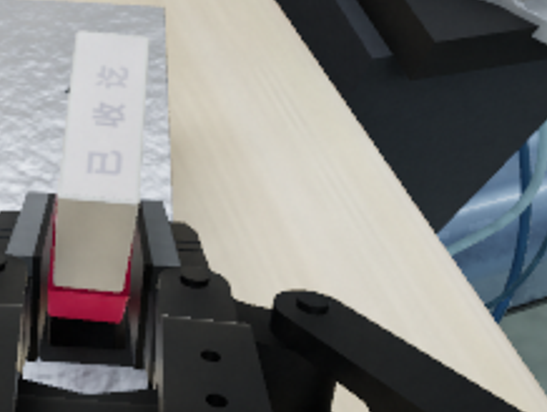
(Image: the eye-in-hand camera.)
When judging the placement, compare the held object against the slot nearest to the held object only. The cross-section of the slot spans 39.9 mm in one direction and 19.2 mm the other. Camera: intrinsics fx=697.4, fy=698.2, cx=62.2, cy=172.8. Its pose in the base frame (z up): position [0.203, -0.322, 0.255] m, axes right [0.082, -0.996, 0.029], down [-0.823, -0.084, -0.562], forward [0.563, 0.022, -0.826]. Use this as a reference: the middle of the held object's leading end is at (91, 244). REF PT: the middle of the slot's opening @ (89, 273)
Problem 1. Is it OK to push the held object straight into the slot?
No. Swing the held object's tail end 8 deg to the far side, pivoting on its lower end. Roll it 3 deg counterclockwise, as seen from its tail end. Shift the held object 1 mm right and 4 mm to the near side. Then push it straight in.
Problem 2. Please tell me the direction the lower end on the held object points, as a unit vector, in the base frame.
[0.15, -0.01, -0.99]
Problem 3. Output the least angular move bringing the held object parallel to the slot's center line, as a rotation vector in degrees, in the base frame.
[1, 8, 0]
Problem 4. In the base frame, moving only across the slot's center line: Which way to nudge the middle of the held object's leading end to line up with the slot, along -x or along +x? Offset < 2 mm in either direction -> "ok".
-x
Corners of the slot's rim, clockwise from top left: (56, 205), (126, 209), (126, 350), (47, 345)
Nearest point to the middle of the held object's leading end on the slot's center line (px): (91, 259)
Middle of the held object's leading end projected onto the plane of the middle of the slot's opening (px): (89, 258)
